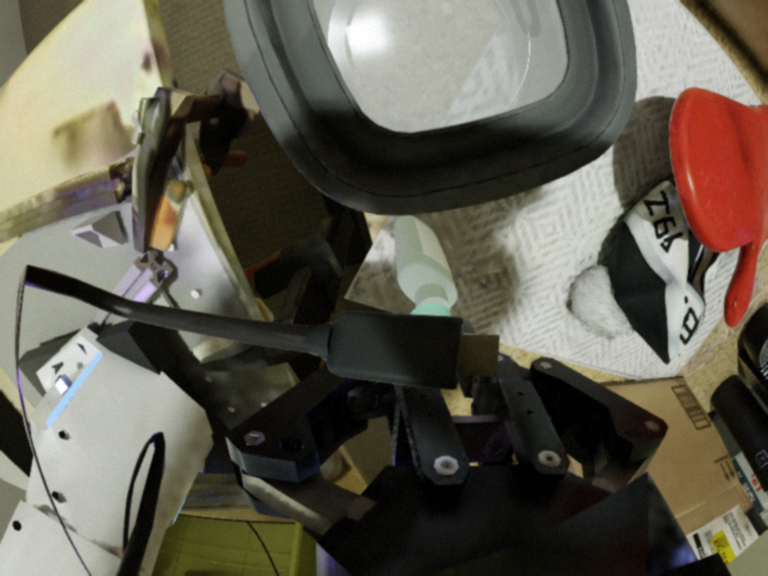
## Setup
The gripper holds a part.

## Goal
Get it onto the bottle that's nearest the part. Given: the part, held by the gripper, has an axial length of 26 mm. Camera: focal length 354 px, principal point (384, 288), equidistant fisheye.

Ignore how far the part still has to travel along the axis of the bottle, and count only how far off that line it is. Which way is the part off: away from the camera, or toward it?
away

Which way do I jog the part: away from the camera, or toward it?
toward

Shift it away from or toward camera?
Toward

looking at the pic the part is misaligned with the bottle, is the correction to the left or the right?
to the right

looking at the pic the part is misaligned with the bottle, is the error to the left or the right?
to the left

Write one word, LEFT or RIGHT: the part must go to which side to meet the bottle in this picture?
RIGHT
